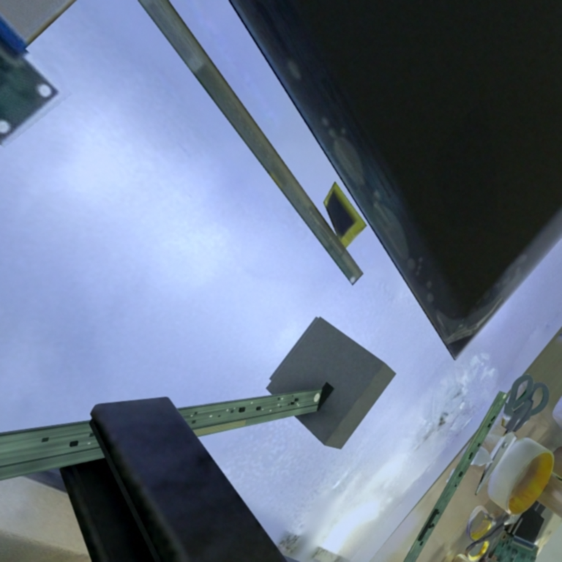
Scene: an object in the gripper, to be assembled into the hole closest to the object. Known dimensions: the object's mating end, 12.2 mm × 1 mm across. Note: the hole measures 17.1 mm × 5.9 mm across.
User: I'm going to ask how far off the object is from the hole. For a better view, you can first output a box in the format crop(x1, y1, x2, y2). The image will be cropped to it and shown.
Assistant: crop(260, 360, 360, 460)
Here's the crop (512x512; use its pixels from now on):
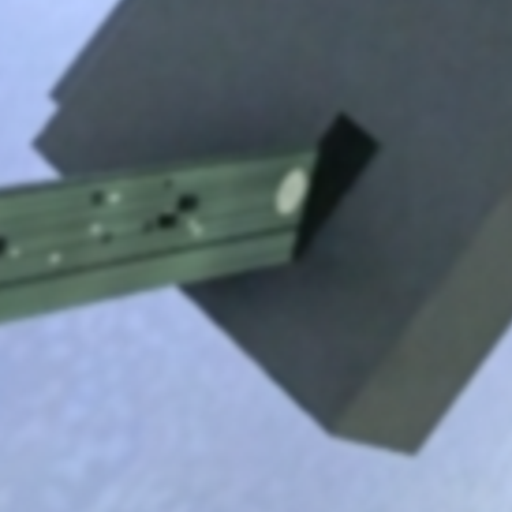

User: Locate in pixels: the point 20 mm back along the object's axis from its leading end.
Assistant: (192, 221)

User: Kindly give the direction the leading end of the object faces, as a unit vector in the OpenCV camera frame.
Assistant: [0.59, 0.13, 0.80]

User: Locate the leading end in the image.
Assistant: (299, 201)

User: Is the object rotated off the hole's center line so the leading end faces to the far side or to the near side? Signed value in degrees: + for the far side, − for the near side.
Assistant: -2

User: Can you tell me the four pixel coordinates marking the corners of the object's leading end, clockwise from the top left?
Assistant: (310, 143), (318, 146), (289, 260), (281, 256)

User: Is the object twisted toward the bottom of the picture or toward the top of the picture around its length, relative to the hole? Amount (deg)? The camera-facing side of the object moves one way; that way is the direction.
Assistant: 16° up

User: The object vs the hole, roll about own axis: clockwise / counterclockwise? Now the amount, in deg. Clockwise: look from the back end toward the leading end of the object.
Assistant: 16° counterclockwise

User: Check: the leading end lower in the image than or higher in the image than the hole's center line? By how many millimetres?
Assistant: 1 mm lower

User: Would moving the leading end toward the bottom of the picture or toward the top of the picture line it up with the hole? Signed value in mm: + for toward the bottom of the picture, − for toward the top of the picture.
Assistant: -1

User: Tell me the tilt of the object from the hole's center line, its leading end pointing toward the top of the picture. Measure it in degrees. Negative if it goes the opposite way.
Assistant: 17

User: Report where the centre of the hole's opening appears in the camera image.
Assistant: (312, 192)

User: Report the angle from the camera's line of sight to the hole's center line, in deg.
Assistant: 24

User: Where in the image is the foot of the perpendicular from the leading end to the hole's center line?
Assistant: (298, 186)

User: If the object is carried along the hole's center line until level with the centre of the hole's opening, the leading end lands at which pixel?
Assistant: (313, 208)
